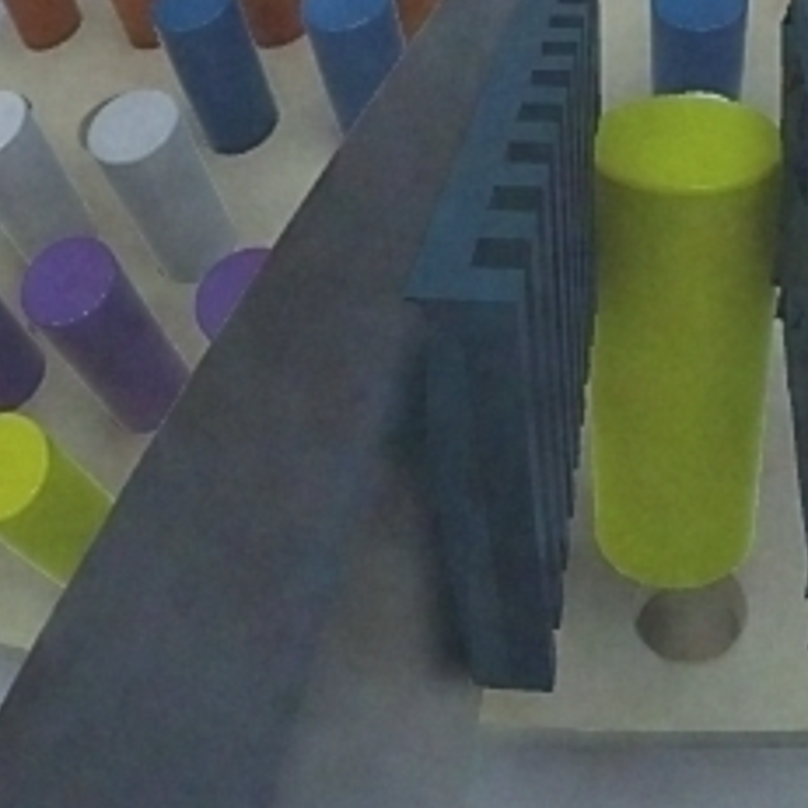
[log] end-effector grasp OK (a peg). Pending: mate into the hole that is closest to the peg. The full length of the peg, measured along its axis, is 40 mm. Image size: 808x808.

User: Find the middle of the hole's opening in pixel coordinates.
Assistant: (688, 608)
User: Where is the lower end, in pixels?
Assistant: (675, 531)
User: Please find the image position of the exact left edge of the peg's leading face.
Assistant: (595, 527)
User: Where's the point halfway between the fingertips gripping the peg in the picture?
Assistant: (683, 116)
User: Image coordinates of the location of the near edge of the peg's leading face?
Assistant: (671, 591)
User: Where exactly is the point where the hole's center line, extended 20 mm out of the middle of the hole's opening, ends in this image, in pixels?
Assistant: (691, 558)
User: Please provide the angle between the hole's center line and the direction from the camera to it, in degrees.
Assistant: 16
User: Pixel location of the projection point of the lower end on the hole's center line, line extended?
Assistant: (695, 501)
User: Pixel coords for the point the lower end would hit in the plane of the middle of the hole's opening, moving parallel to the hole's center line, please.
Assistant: (672, 630)
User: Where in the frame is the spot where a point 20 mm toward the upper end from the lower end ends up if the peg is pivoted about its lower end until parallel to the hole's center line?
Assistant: (676, 439)
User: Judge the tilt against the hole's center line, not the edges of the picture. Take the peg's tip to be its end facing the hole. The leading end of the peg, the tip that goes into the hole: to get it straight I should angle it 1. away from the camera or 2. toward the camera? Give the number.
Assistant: 1
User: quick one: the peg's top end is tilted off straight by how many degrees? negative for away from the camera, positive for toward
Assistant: -22°
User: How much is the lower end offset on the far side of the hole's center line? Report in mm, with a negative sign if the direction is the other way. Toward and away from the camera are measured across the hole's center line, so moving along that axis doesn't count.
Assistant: -3
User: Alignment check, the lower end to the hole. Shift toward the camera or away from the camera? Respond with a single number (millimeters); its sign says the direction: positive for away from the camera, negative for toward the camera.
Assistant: 3
